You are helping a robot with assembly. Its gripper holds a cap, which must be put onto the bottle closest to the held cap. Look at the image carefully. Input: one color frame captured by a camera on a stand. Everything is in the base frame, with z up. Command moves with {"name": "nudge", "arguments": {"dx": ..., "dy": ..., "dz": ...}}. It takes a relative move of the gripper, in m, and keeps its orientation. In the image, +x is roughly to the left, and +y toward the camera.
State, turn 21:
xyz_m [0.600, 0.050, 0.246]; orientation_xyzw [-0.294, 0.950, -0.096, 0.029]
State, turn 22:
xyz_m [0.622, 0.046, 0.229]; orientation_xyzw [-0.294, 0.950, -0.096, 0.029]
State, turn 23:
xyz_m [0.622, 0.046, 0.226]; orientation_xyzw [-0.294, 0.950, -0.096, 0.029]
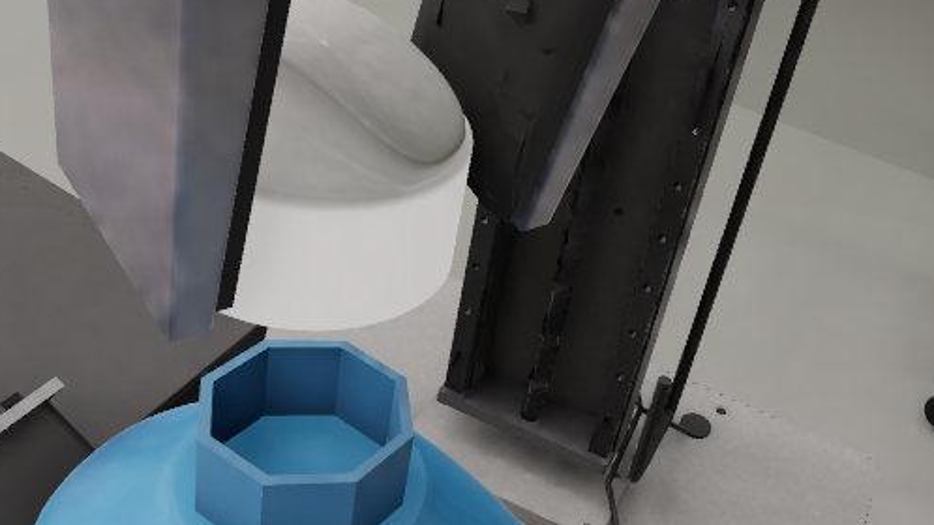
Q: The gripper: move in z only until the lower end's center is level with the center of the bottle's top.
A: {"name": "nudge", "arguments": {"dx": 0.000, "dy": 0.000, "dz": -0.023}}
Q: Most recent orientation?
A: [-0.294, 0.950, -0.096, 0.029]
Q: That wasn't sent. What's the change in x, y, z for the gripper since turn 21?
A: [0.022, -0.004, -0.020]
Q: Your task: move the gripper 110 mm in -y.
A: {"name": "nudge", "arguments": {"dx": 0.000, "dy": -0.110, "dz": 0.000}}
